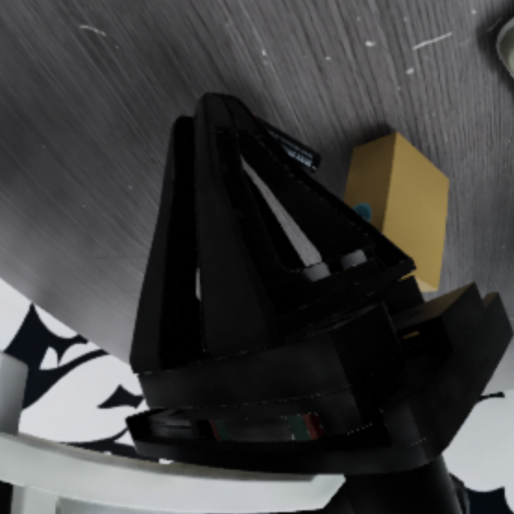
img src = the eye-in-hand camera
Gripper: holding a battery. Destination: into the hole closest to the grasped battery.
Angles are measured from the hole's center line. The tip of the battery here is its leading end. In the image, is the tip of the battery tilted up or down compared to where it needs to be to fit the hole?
up
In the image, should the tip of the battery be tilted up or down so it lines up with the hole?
down
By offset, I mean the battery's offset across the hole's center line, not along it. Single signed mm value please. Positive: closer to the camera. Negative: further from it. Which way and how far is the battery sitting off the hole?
-9.6
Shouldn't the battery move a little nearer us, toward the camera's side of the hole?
Yes
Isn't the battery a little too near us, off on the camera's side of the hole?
No
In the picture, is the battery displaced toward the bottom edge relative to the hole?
No
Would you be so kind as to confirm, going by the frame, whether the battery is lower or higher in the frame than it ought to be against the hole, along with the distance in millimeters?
Higher, 7.9 mm
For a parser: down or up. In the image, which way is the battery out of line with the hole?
up
